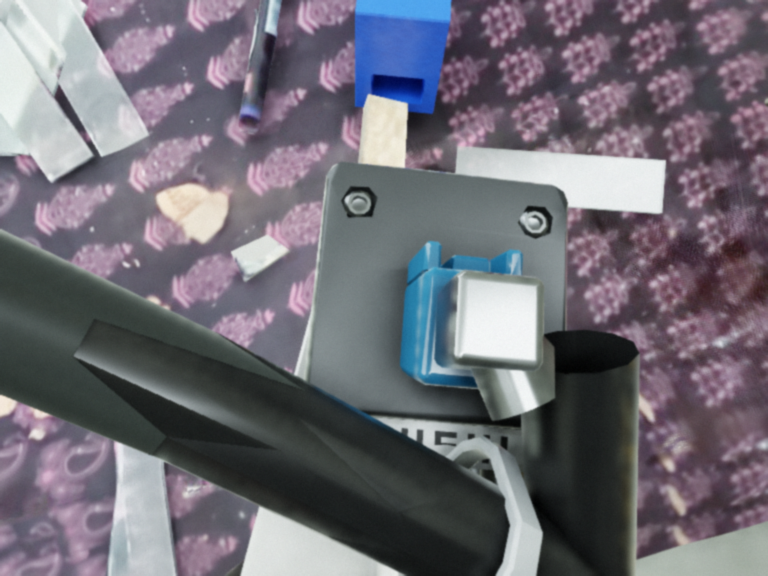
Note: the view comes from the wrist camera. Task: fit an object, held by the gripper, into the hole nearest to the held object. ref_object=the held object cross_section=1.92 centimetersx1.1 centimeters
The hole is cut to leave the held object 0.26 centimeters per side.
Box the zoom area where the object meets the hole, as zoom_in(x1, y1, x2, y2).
zoom_in(330, 50, 470, 190)
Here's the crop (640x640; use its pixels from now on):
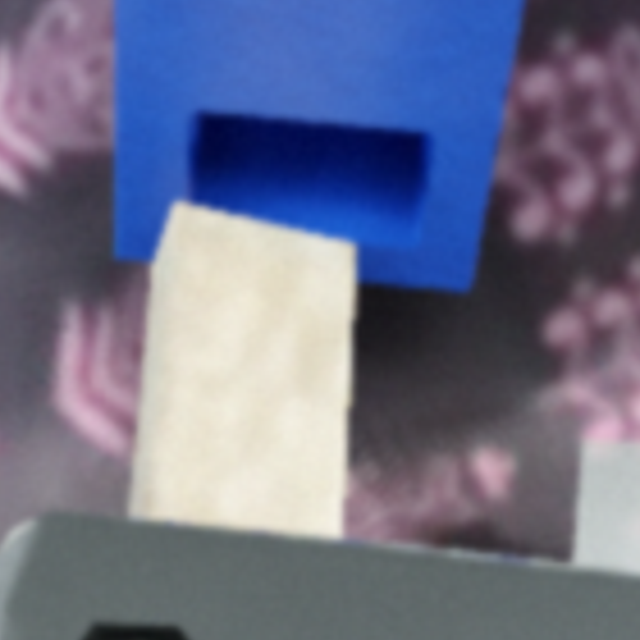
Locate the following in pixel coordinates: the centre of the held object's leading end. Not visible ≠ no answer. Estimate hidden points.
(253, 256)
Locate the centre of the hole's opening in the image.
(307, 181)
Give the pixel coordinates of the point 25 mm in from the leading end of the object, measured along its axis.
(239, 450)
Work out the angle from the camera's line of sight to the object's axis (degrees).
47°
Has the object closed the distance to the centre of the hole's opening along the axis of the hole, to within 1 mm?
No
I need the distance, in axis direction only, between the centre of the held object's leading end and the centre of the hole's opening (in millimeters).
2.9 mm
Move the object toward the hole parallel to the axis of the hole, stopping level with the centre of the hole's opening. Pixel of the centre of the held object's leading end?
(255, 234)
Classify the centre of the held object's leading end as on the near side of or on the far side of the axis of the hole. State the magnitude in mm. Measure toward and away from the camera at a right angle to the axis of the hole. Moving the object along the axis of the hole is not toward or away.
Far side, 8.1 mm
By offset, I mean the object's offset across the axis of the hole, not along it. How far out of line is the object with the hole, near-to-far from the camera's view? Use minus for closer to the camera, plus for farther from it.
+8.1 mm
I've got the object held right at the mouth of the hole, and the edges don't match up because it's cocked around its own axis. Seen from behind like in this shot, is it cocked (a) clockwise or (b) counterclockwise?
a
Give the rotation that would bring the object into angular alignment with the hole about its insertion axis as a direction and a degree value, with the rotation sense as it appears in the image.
anticlockwise 12 deg
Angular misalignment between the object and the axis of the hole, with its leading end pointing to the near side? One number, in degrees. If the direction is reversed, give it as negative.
-1
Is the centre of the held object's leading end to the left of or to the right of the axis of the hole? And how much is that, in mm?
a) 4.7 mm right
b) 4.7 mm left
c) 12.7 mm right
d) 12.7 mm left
b
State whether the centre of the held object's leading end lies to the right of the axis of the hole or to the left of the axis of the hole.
Left
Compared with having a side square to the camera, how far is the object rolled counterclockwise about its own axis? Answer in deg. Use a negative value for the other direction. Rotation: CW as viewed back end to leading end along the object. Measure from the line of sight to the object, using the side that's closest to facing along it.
-12
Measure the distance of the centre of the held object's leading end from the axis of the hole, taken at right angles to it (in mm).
9.4 mm
